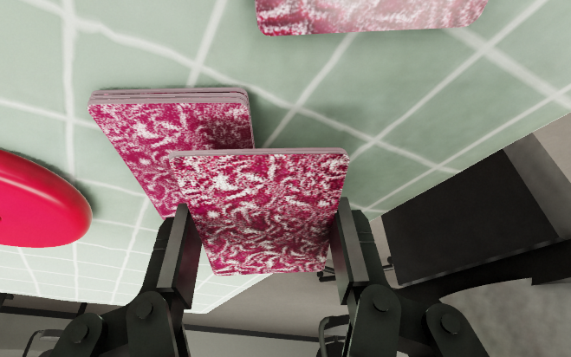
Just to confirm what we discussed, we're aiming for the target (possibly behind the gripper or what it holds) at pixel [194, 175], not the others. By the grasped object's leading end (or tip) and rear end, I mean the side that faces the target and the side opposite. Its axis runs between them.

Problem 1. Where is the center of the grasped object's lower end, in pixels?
(263, 221)
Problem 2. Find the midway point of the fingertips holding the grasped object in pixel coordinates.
(263, 216)
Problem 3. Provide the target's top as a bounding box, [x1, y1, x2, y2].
[80, 98, 263, 220]
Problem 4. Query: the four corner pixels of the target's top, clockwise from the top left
(80, 103), (248, 98), (263, 219), (163, 220)
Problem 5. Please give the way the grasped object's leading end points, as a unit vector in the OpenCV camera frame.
[0.00, -0.72, 0.70]
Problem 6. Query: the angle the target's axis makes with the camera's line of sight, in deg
56
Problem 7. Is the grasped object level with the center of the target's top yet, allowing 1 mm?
no
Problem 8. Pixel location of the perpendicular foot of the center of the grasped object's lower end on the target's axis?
(185, 216)
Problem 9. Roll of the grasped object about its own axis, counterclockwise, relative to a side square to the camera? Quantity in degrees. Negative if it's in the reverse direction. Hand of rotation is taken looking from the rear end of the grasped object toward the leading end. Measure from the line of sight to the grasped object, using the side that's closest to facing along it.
3
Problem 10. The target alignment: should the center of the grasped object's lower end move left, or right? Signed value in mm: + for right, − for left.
-33
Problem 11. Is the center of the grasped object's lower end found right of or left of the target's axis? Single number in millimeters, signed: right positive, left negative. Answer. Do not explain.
33
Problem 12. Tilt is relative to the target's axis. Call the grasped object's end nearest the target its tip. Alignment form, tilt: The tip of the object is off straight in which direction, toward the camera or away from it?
The tip is off straight by 6° away from the camera.
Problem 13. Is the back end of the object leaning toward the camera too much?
Yes
